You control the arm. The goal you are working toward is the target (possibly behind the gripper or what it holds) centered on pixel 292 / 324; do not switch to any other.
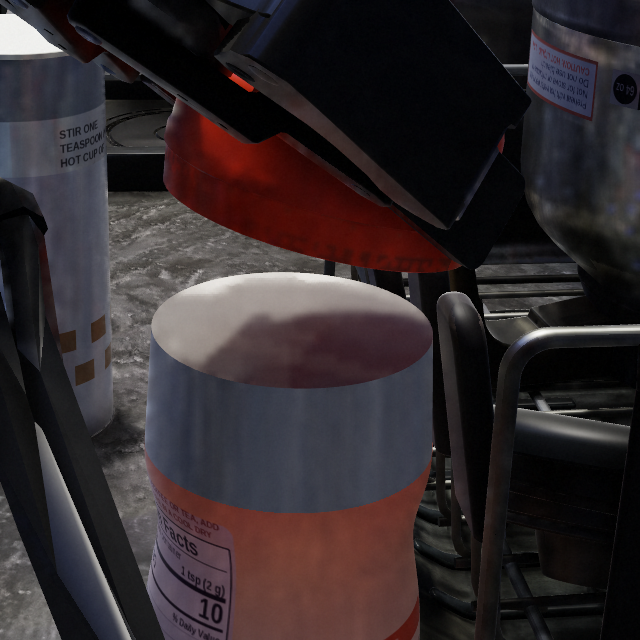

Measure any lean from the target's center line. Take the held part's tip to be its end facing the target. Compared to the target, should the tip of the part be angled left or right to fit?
Right.
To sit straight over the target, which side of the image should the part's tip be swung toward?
Right
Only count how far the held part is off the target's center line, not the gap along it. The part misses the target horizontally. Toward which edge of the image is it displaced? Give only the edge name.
right
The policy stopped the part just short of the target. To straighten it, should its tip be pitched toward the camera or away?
Its tip should be pitched away from the camera.
